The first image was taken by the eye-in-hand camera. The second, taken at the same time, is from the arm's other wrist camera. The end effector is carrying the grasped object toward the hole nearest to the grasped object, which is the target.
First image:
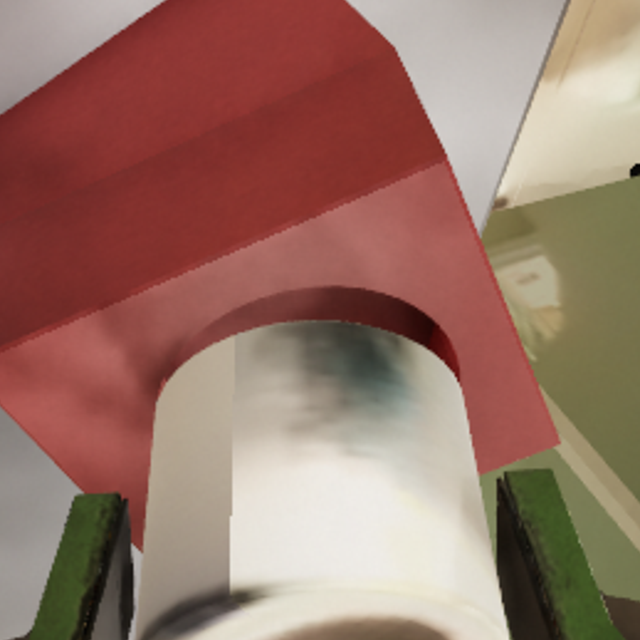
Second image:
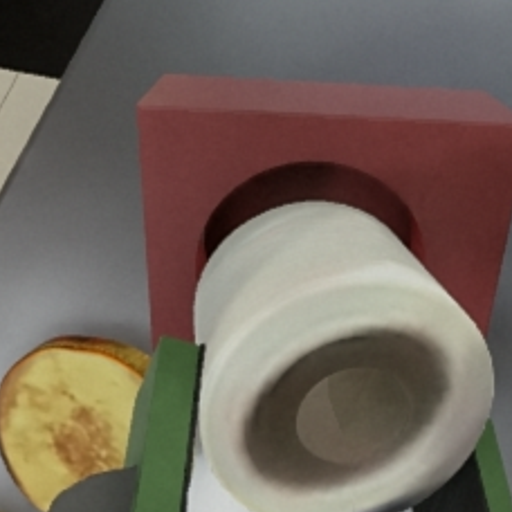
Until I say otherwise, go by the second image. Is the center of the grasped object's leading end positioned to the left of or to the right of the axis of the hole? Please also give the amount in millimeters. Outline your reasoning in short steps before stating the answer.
Leading end at (308, 308), hole at (311, 272)
Gap along the axis ≈ 8.7 mm
Pushed straight in, it lands at (306, 292)
Its miss has a component of 6.3 px to the left
Scale that way ≈ 3.75 px/mm
Offset = 6.3 / 3.75 = 1.7 mm
Answer: Left, 1.7 mm
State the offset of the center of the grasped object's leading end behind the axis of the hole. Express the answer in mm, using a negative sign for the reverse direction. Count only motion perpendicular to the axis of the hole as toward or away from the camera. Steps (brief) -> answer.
The second image: leading end at (308, 308), hole at (311, 272)
The first image: leading end at (310, 417), hole at (311, 404)
Let g be the gap along the axis, d the offset away from the second image's camera, and s the offset to the right in the second image
s ≈ -1.7 mm
In the second image it looks 9.1 mm out along the axis: 0.46 g + 0.89 d + 0.01 s = 9.1
In the first image it looks 2.4 mm out along the axis: 0.74 g - 0.62 d + 0.26 s = 2.4
Solving: g = 8.7 mm, d = 5.8 mm
Answer: 5.8
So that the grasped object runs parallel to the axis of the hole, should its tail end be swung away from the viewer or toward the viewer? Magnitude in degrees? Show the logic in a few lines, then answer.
Leading end at (308, 308)
30 mm back along its center line: (334, 370)
If it were straight, that would be at (313, 379)
The difference has a component of 5.6 px toward the viewer
At about 3.81 px/mm, that's 5.6 / 3.81 = 1.5 mm
Its tail end leans asin(1.5 / 30) = 3° that way, so its leading end points away from the viewer
Answer: Away, 3°
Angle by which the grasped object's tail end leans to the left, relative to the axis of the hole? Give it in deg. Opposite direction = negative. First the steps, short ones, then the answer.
Leading end at (308, 308)
30 mm back along its center line: (334, 370)
If it were straight, that would be at (313, 379)
The difference has a component of 21.2 px to the right
At about 4.68 px/mm, that's 21.2 / 4.68 = 4.5 mm
Its tail end leans asin(4.5 / 30) = 9° that way, so its leading end points to the left
Answer: -9
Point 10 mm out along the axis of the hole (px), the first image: (318, 443)
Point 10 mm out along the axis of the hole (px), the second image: (313, 290)
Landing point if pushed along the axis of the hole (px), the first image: (303, 384)
